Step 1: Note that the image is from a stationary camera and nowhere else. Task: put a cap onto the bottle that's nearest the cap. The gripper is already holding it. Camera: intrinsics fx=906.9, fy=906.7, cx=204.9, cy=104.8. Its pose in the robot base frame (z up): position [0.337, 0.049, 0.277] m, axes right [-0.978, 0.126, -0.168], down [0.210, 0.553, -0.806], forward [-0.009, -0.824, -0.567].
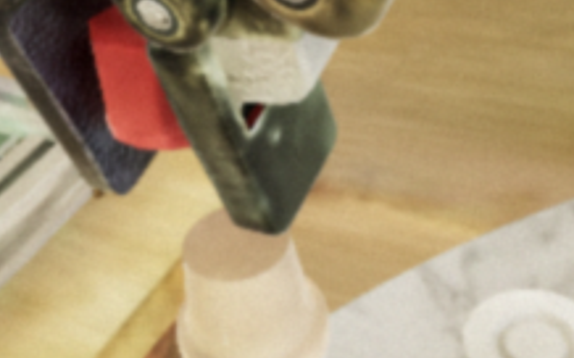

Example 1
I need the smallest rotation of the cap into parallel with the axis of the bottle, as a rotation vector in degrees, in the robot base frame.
[-9, 2, 0]
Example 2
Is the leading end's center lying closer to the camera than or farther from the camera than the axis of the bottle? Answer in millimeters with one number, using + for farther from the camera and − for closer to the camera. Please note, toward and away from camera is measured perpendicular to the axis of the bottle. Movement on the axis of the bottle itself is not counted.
0.9
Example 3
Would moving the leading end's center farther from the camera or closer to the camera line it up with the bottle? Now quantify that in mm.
0.9 mm closer
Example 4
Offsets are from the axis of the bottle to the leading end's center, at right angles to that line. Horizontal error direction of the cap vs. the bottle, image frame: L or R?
L
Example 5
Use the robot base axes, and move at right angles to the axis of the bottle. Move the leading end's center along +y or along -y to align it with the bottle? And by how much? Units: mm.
0.9 mm +y
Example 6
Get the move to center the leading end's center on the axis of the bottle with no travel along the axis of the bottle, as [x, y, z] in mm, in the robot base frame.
[-2.8, 0.9, 0.0]
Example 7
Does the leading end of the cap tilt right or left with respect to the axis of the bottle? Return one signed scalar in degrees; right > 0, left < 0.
-2
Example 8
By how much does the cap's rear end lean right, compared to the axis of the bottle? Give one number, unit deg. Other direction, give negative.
2
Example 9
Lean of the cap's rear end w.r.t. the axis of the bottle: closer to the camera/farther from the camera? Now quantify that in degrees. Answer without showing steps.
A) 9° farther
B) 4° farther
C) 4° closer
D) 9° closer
A
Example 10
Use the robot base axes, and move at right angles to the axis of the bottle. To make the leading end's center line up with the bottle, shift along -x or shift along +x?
-x
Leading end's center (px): [188, 110]
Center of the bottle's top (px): [235, 241]
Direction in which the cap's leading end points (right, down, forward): [0.15, 0.89, 0.43]
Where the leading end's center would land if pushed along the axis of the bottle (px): [217, 240]
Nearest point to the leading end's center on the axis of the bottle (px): [208, 109]
